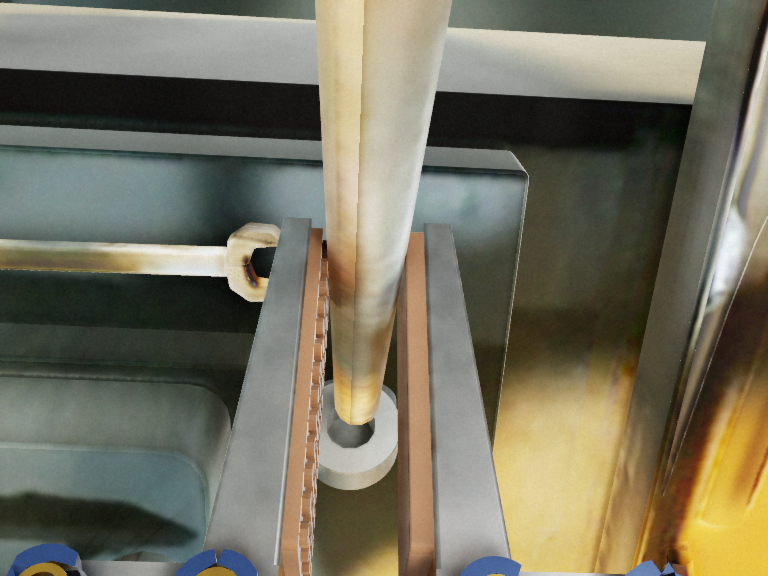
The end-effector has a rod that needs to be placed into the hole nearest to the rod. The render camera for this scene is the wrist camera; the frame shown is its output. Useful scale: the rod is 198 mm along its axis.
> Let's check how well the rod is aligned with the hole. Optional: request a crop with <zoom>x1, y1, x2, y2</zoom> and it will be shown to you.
<zoom>240, 320, 430, 510</zoom>
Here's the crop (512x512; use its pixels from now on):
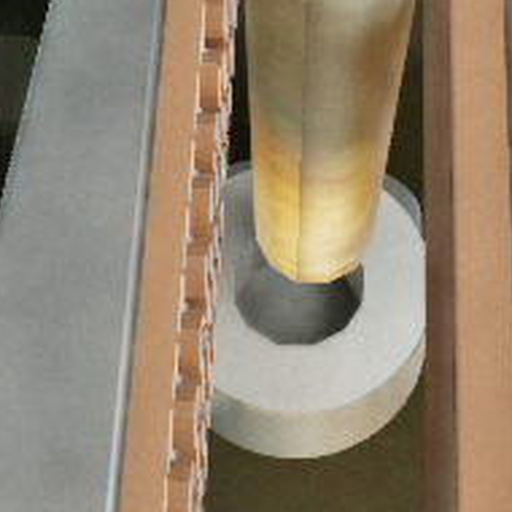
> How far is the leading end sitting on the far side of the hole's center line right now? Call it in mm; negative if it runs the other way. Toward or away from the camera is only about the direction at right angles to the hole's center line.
4.7
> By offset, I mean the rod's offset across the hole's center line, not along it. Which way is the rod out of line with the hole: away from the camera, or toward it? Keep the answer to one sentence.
It is out of line away from the camera.
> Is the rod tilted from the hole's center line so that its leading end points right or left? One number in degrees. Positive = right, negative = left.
0
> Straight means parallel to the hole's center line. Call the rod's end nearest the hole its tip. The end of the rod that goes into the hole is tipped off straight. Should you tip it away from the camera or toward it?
toward
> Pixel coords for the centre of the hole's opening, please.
x=297, y=282
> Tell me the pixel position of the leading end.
x=314, y=225
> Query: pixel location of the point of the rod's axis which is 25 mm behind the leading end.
x=318, y=164
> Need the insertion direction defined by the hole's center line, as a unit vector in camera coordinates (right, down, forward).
[-0.04, 0.54, 0.84]
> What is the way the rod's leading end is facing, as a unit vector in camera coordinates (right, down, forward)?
[-0.05, 0.38, 0.93]
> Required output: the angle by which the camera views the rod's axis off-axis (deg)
13
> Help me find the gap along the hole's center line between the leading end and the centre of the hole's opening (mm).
4.7
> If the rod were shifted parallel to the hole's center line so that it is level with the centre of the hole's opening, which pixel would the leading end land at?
x=314, y=242
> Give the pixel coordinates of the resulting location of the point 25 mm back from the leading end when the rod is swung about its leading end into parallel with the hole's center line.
x=317, y=120
